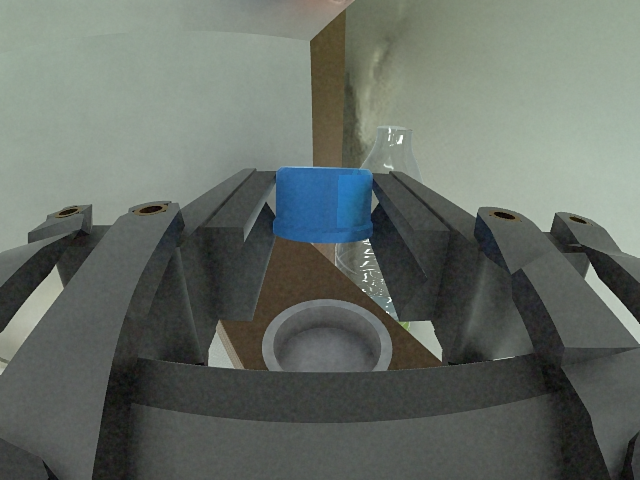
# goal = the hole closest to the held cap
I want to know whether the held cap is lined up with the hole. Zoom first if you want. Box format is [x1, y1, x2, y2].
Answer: [140, 110, 510, 480]
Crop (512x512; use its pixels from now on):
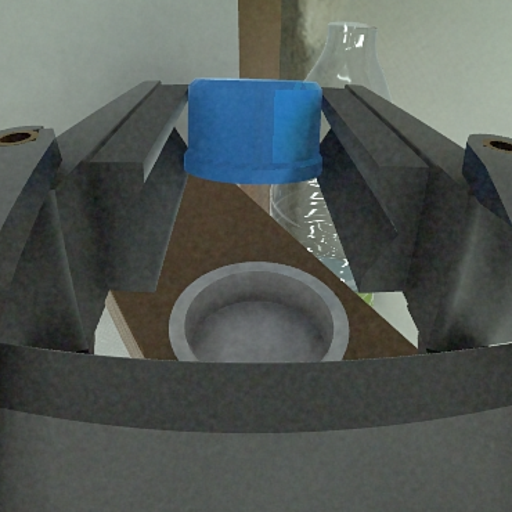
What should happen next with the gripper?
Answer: Swing the held cap's tail end 18° to the near side, pivoting on its leading end. Shift the held cap 2.8 mm right and 19.7 mm to the near side. Then push it straight in.
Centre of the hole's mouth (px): (259, 322)
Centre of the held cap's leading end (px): (253, 167)
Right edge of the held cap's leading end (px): (321, 169)
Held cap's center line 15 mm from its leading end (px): (254, 104)
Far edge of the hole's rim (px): (260, 271)
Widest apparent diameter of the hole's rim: 150 px
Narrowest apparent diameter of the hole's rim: 113 px
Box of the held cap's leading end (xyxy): [184, 154, 321, 184]
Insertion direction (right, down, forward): [-0.01, 0.85, 0.53]
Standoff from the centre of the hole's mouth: 32.9 mm
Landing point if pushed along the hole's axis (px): (250, 268)
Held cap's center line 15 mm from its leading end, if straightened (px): (254, 109)
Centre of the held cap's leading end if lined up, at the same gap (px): (264, 217)
